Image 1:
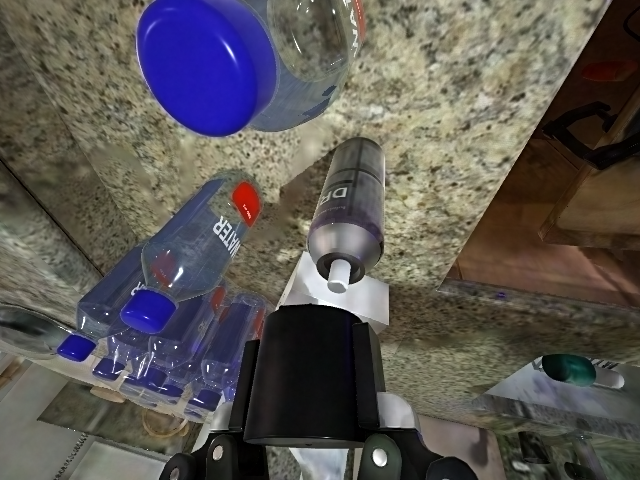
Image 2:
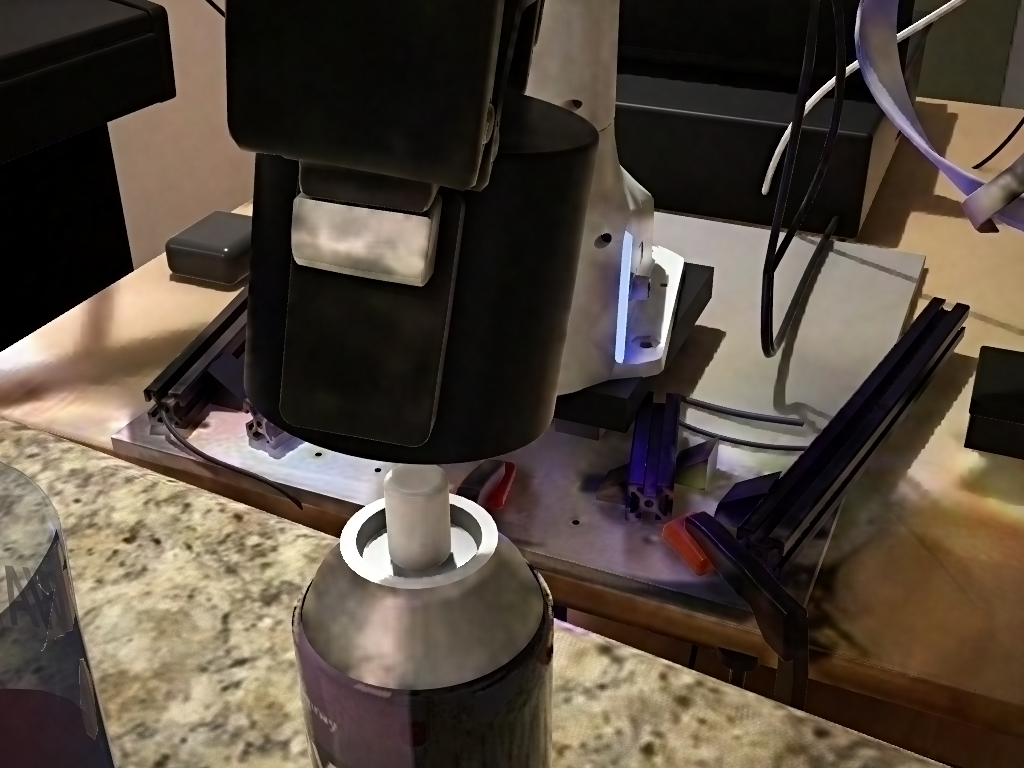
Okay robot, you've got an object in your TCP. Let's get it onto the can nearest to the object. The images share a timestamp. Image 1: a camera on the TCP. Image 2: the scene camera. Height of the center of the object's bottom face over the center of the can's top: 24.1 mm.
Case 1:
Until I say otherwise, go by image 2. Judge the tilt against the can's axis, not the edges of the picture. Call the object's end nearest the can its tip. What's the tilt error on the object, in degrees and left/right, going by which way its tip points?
9° left
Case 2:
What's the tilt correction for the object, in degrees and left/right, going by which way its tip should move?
9° right
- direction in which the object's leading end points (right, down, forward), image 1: [0.02, -0.75, 0.67]
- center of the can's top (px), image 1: (337, 288)
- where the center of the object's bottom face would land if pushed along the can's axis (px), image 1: (322, 289)
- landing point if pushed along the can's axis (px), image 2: (408, 507)
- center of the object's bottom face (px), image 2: (401, 390)
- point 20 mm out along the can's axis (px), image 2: (410, 382)
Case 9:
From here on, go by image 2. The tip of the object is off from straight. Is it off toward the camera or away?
toward
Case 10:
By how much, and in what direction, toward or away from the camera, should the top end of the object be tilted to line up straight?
5° toward the camera
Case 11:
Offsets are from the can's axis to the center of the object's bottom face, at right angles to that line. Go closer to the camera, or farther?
Farther.
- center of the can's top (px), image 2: (415, 476)
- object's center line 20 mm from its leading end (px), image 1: (312, 369)
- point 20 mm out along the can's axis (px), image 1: (331, 319)
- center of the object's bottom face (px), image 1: (313, 327)
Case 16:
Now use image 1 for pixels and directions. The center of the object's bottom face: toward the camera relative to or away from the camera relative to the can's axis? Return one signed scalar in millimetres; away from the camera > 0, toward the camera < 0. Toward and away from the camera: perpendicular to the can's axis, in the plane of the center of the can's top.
4.6
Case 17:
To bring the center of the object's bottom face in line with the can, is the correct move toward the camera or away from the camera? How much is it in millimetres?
4.6 mm toward
